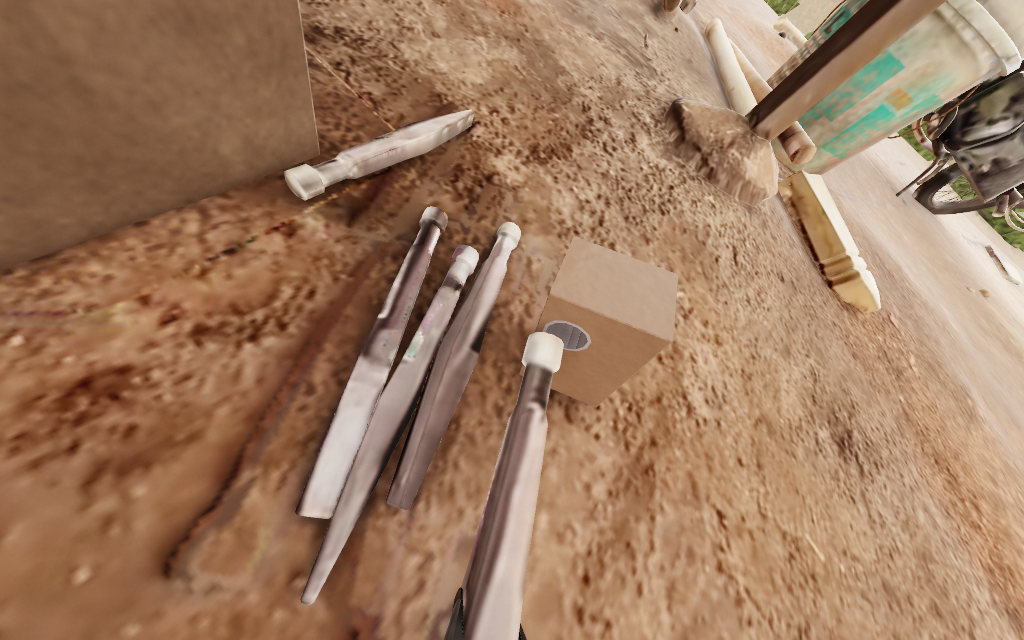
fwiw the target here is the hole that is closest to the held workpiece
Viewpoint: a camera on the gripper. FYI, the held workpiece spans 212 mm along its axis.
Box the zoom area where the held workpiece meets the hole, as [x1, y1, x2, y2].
[420, 300, 610, 490]
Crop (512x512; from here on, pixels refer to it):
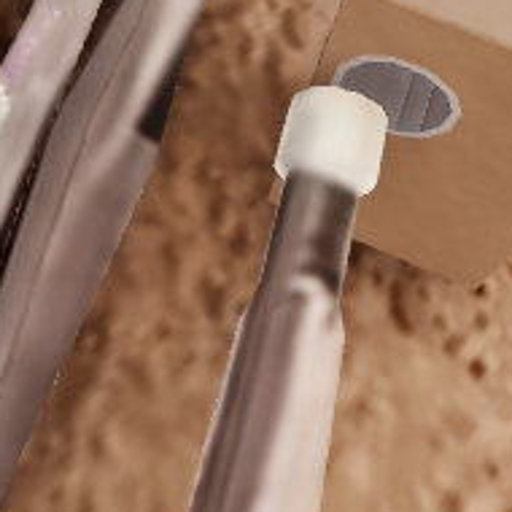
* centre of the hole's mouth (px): (394, 98)
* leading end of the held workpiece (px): (339, 106)
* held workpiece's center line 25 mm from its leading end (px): (315, 216)
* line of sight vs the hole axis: 55°
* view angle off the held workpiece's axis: 60°
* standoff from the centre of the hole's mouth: 0.2 cm
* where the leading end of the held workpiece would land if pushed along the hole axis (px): (342, 98)
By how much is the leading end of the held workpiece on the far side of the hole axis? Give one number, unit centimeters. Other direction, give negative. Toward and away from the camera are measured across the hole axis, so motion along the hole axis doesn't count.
0.6
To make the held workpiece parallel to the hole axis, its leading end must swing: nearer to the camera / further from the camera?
further
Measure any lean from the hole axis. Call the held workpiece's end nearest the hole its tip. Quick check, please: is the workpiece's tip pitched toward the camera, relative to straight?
Yes
